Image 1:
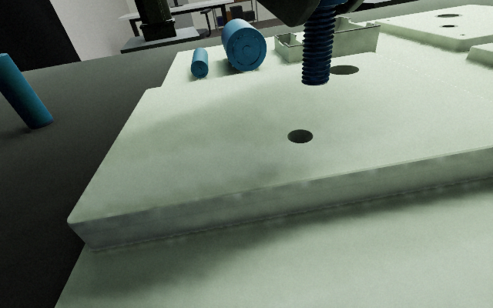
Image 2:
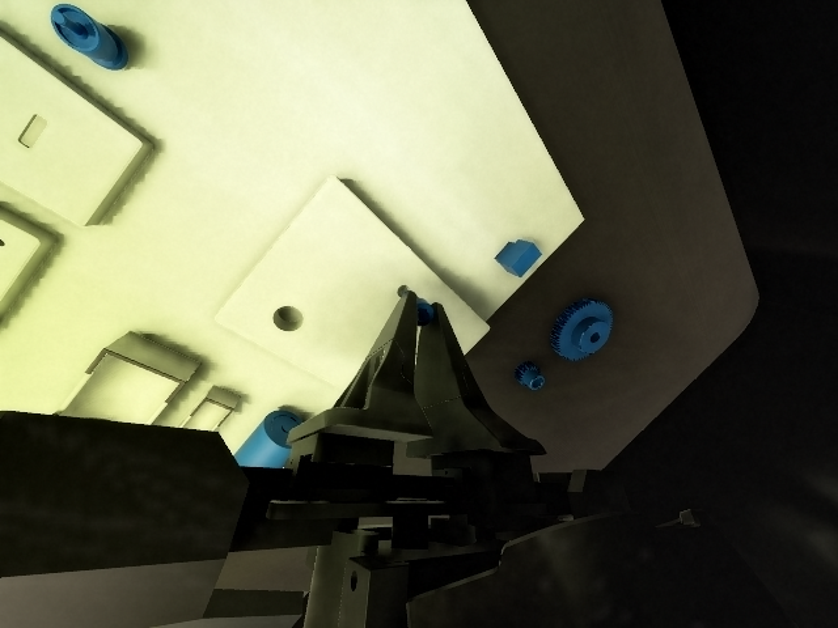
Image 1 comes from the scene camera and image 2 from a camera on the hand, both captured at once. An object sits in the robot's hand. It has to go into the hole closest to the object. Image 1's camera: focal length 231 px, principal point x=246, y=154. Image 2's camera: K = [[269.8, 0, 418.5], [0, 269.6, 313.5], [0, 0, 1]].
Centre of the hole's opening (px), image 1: x=300, y=135
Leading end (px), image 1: x=315, y=81
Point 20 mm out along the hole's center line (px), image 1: x=301, y=82
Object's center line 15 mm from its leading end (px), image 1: x=318, y=27
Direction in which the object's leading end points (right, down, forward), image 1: [0.10, 0.80, 0.59]
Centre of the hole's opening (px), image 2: x=404, y=291
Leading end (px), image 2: x=408, y=296
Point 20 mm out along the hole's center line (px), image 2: x=412, y=302
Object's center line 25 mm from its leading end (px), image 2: x=420, y=312
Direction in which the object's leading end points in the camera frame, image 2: [-0.26, -0.38, 0.89]
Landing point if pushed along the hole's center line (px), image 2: x=401, y=286
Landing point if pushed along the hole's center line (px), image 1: x=312, y=135
